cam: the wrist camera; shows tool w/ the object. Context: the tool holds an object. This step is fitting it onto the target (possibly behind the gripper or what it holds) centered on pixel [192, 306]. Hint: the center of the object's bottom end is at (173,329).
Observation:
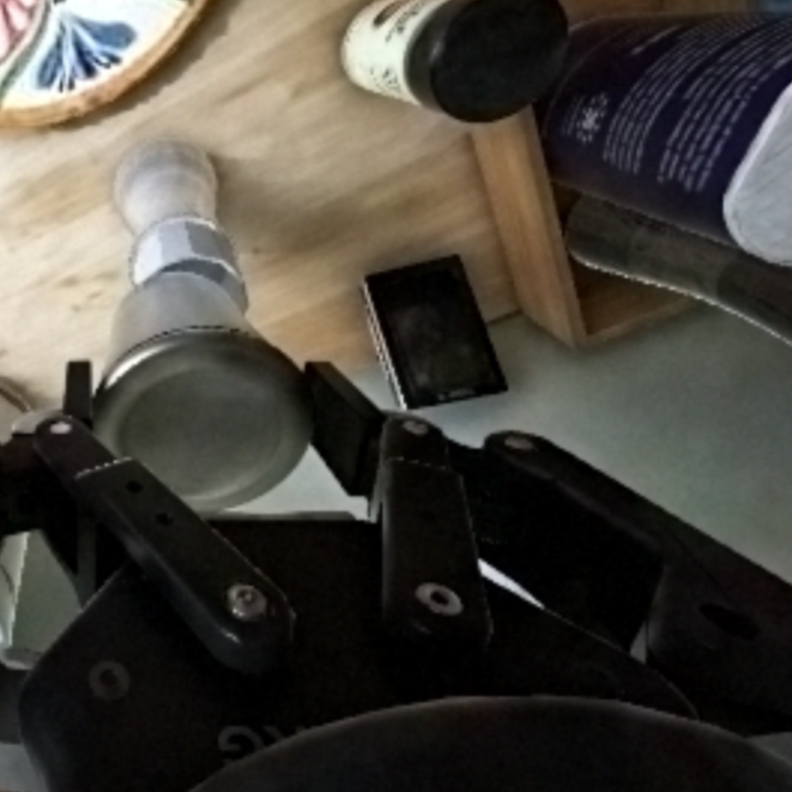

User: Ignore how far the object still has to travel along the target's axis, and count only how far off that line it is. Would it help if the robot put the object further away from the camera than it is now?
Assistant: No

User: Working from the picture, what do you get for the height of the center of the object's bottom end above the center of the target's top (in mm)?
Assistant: 4 mm

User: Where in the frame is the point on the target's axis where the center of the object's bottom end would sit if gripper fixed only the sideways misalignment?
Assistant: (193,311)

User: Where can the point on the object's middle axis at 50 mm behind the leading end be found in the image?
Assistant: (194,409)

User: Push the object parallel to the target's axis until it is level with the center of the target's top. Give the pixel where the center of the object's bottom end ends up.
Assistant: (172,323)
